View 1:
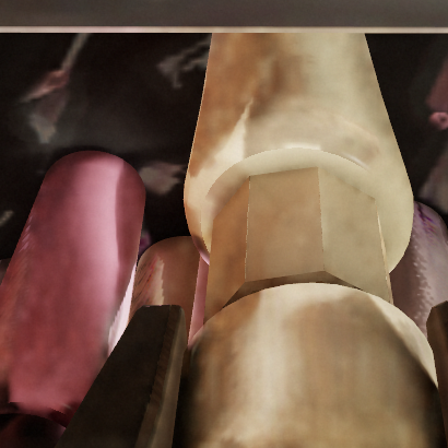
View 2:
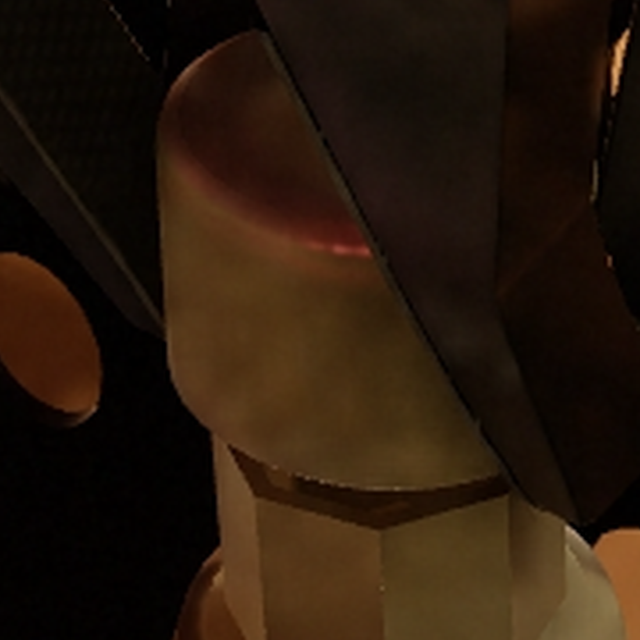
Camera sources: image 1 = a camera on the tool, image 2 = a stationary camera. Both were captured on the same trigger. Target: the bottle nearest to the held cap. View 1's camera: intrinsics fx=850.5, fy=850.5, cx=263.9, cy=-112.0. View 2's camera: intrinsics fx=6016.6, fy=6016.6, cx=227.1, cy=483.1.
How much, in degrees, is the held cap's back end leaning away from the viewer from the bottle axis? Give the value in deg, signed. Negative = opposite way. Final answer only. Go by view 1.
-3.8
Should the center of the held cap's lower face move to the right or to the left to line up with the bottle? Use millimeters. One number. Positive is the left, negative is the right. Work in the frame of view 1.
0
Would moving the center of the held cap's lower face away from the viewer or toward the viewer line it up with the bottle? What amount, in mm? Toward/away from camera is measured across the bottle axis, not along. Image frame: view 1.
0 mm
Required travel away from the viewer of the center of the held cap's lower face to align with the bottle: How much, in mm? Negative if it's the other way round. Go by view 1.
0
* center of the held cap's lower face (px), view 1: (306, 376)
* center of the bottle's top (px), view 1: (303, 345)
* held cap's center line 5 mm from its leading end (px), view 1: (308, 419)
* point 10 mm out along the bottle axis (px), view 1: (305, 432)
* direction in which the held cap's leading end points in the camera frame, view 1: [0.02, -0.32, 0.95]
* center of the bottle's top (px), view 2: (385, 412)
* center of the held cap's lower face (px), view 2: (386, 370)
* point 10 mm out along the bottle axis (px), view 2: (379, 293)
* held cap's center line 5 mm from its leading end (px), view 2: (385, 308)
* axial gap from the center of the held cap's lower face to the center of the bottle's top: 4 mm
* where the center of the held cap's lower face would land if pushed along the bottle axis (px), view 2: (388, 415)
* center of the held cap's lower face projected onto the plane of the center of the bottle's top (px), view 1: (305, 346)
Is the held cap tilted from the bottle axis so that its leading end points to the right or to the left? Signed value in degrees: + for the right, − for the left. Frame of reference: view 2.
-2.2
